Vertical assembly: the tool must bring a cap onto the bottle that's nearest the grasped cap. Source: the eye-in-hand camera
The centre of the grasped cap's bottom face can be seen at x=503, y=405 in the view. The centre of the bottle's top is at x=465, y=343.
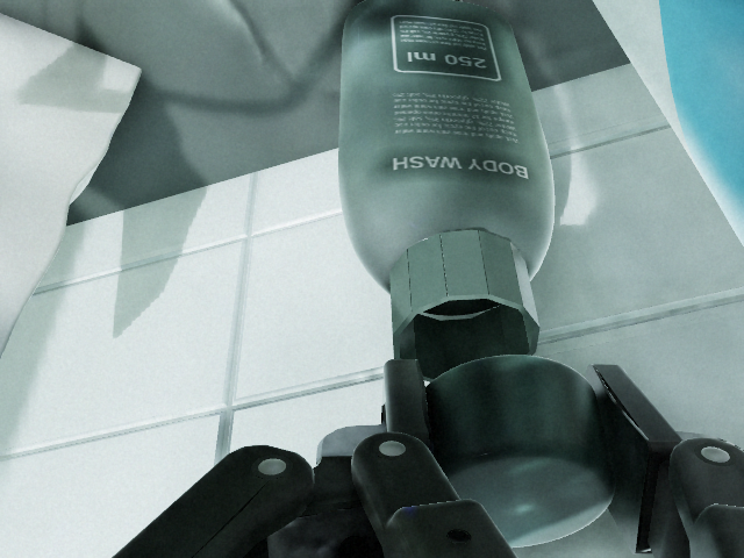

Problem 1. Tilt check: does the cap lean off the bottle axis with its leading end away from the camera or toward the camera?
away

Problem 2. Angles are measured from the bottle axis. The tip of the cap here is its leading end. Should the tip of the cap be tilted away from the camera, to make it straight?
No

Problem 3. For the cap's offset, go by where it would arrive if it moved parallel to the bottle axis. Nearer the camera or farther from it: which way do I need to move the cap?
Nearer the camera.

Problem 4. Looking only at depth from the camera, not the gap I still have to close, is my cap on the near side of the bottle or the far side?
It's on the far side.

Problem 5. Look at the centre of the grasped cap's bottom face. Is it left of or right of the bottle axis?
right

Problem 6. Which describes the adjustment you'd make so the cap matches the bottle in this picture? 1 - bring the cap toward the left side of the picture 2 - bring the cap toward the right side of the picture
1

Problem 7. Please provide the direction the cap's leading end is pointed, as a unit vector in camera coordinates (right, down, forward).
[0.00, -0.68, 0.74]

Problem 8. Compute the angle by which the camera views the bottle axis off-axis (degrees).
52°

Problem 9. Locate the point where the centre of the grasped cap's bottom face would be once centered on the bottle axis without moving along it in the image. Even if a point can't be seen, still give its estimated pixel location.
x=473, y=401

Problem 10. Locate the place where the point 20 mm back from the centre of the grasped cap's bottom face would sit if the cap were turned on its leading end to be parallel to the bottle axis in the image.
x=518, y=492

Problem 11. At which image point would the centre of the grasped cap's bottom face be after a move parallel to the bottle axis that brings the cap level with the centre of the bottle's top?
x=492, y=347
